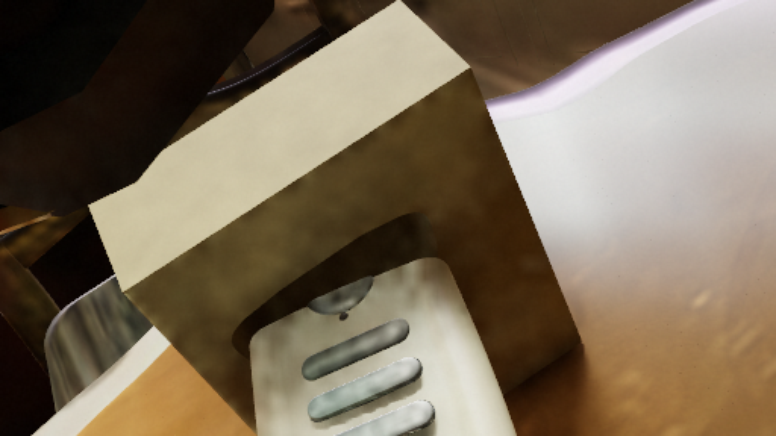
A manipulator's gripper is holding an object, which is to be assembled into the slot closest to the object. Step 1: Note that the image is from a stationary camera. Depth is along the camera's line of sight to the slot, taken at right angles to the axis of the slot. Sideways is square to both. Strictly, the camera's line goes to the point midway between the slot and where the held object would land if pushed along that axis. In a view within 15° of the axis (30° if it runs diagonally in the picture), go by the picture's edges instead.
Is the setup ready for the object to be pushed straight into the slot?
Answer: No. Tilt the object's tail end 13° right, pivoting on its leading end. Then push it straight in.
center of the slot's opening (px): [341, 296]
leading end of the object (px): [354, 313]
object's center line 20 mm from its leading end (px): [372, 382]
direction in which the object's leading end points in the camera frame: [-0.22, -0.67, 0.71]
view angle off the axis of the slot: 47°
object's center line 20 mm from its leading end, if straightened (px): [392, 372]
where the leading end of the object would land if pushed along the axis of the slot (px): [343, 296]
